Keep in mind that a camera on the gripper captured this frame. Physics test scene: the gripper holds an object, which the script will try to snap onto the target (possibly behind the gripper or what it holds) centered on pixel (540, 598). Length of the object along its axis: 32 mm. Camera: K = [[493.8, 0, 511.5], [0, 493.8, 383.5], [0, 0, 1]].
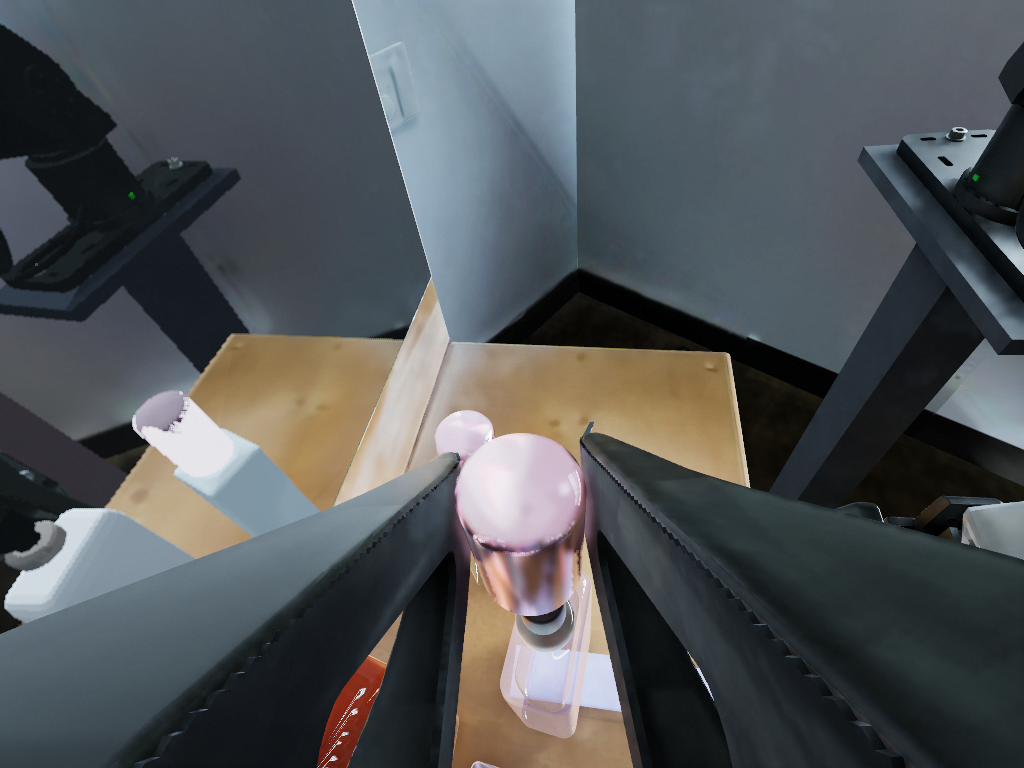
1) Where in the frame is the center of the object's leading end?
x=530, y=562
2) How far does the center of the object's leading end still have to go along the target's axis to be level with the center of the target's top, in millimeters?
30.9 mm
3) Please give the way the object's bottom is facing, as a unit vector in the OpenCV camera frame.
[0.08, 0.64, 0.76]
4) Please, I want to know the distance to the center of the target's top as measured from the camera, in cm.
12.9 cm
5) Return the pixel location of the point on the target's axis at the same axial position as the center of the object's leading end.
x=530, y=546
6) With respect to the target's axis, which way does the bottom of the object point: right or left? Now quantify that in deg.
left, 1 degree
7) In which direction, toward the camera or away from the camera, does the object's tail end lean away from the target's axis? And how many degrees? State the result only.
toward, 1 degree
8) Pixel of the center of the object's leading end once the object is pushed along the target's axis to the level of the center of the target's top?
x=541, y=611
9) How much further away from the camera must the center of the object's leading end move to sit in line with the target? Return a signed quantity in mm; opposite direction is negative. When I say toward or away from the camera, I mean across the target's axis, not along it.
3.0
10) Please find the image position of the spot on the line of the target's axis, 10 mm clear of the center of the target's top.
x=537, y=583
